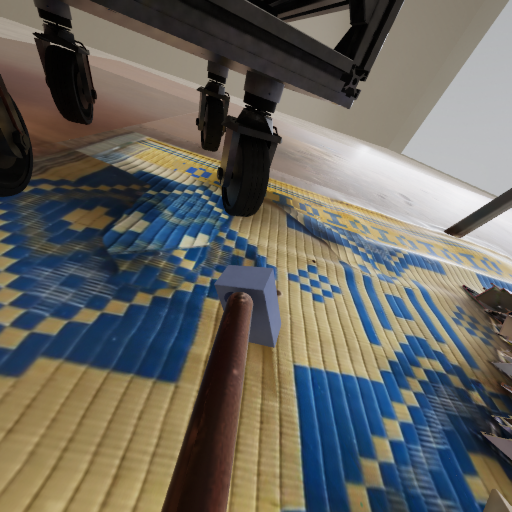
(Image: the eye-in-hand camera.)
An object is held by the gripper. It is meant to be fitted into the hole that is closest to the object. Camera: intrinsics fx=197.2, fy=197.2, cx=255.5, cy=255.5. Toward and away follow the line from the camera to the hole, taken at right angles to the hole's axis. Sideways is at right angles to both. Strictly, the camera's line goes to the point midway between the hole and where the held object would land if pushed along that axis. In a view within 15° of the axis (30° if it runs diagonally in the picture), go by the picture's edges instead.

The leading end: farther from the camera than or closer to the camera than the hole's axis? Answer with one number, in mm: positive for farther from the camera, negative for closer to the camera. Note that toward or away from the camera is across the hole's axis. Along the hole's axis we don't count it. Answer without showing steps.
-17

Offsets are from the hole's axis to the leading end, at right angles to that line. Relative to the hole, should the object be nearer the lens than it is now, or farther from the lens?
Farther

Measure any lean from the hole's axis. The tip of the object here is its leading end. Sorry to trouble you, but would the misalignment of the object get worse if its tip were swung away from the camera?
Yes

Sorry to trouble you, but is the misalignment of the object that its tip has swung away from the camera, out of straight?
Yes
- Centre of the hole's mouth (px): (236, 301)
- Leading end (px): (240, 301)
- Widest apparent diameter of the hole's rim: 26 px
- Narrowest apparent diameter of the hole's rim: 16 px
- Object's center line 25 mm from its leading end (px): (235, 324)
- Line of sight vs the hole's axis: 54°
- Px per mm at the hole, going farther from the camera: 0.7
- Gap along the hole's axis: 10 mm
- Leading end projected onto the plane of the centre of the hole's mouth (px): (245, 292)
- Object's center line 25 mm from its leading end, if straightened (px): (227, 325)
